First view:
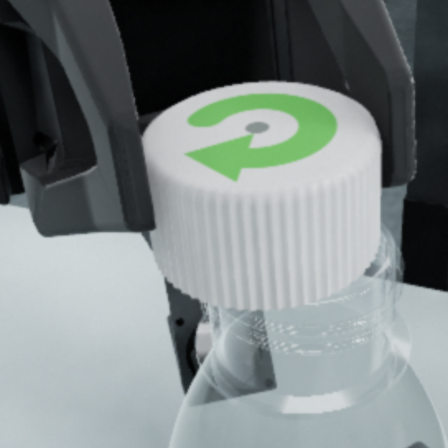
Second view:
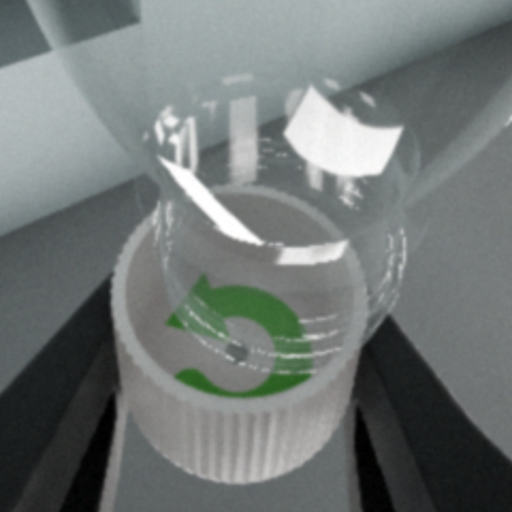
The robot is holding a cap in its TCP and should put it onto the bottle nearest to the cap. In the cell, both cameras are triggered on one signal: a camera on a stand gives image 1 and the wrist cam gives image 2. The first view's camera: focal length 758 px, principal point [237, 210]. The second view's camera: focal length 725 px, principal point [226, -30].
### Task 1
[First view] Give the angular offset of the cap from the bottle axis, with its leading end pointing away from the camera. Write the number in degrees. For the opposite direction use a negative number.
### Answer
1.4

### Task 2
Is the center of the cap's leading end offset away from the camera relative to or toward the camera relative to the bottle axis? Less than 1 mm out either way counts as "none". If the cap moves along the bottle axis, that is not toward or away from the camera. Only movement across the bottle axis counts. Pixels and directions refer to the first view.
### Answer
none
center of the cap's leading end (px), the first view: [265, 236]
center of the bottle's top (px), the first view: [298, 245]
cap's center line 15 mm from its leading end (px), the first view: [258, 141]
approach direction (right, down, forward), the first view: [0.07, 0.84, 0.53]
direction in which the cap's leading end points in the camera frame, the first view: [0.08, 0.83, 0.55]
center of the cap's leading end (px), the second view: [239, 281]
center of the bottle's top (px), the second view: [276, 267]
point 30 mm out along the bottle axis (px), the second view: [268, 405]
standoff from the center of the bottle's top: 2 mm
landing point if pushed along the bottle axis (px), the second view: [239, 271]
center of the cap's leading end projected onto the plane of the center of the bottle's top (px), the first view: [266, 247]
